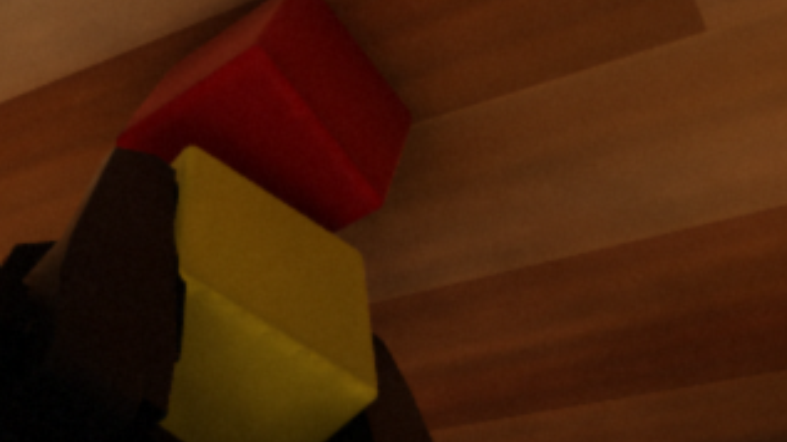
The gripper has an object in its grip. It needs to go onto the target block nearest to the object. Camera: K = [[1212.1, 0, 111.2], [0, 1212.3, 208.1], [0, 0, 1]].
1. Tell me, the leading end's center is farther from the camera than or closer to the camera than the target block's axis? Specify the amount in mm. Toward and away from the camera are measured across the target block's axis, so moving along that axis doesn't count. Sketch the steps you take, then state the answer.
Leading end at (214, 264), target block at (242, 176)
Gap along the axis ≈ 12.6 mm
Pushed straight on, it lands at (238, 217)
Its miss has a component of 38.1 px farther from the camera
Scale that way ≈ 5.57 px/mm
Offset = 38.1 / 5.57 = 6.8 mm
Answer: Farther, 6.8 mm

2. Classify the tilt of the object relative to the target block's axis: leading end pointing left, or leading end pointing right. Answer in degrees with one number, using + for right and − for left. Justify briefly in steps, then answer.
Leading end at (214, 264)
20 mm back along its center line: (209, 359)
If it were straight, that would be at (169, 350)
The difference has a component of 39.3 px right
At about 7.9 px/mm, that's 39.3 / 7.9 = 5.0 mm
Its back end leans asin(5.0 / 20) = 14° that way, so its leading end points left
Answer: -14

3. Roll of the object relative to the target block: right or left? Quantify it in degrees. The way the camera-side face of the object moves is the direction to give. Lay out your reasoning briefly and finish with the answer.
Across its leading end, its midline runs from (126, 210) to (297, 316)
Matched to the target block, that would run from (142, 195) to (281, 328)
So it's rolled about 13° left
Answer: Left, 13°

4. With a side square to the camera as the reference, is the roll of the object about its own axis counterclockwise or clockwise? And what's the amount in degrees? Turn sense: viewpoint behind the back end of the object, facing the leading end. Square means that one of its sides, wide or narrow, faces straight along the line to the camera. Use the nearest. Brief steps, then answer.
Across its leading end, its midline runs from (126, 210) to (297, 316)
Square to the camera, that would run from (108, 258) to (321, 270)
So it's rolled about 35° clockwise
Answer: Clockwise, 35°

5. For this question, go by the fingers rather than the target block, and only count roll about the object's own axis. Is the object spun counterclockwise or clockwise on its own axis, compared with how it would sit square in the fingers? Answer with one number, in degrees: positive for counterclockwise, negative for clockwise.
+6
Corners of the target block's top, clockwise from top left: (108, 145), (256, 47), (386, 209), (230, 290)
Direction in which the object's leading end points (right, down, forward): [0.10, -0.57, 0.82]
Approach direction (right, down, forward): [0.35, -0.52, 0.78]
